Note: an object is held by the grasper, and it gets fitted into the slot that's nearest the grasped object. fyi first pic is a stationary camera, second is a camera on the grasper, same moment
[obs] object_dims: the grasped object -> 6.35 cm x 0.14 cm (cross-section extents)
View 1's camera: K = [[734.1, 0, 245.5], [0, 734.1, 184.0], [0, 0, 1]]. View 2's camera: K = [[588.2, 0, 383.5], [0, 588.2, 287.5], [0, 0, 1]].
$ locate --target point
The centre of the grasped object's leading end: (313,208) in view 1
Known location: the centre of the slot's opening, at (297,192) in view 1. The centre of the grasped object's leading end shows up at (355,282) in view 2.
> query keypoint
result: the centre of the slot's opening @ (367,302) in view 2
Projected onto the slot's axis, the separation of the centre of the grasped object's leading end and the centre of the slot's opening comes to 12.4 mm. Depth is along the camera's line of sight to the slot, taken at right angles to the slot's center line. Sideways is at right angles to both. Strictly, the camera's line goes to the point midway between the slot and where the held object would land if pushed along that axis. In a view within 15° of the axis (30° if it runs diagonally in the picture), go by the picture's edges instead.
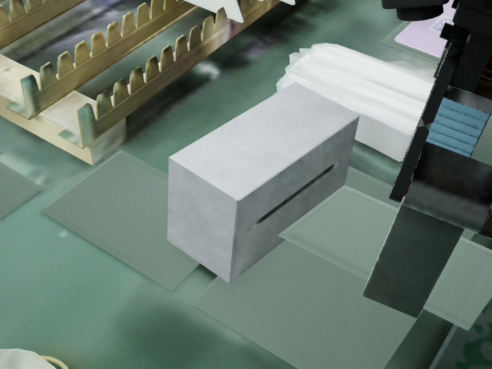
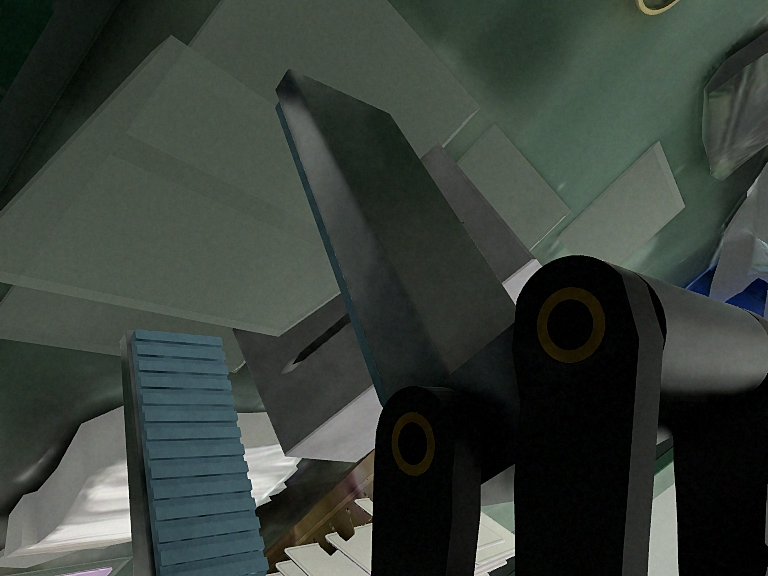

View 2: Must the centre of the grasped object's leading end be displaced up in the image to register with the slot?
no
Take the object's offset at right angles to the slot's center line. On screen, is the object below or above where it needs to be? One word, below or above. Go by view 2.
above
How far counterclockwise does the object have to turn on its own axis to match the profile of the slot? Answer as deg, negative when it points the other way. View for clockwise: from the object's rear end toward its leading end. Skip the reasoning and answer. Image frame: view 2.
8
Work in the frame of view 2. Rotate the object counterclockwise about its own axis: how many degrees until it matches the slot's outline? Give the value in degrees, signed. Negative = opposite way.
8
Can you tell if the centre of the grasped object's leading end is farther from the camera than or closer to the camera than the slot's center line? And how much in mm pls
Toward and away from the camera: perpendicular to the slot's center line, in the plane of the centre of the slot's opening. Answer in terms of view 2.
closer, 1.5 mm
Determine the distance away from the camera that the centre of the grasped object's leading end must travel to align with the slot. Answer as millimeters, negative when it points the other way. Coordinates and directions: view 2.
1.5
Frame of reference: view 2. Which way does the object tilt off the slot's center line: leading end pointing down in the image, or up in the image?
up
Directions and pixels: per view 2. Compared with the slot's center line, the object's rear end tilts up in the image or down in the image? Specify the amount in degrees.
down, 5°
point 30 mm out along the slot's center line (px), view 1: (347,222)
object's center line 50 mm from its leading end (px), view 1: (407,252)
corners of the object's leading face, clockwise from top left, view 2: (280,333), (439,221), (440,224), (281,336)
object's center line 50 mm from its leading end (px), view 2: (230,235)
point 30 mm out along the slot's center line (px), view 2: (310,272)
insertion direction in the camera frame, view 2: [0.48, 0.29, 0.83]
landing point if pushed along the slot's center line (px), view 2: (376,294)
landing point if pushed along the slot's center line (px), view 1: (293,196)
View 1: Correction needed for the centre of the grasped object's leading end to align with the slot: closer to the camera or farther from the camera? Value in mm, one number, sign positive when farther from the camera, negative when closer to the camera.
2.6
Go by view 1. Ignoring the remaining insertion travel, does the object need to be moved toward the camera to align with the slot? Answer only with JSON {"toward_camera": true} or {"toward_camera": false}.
{"toward_camera": false}
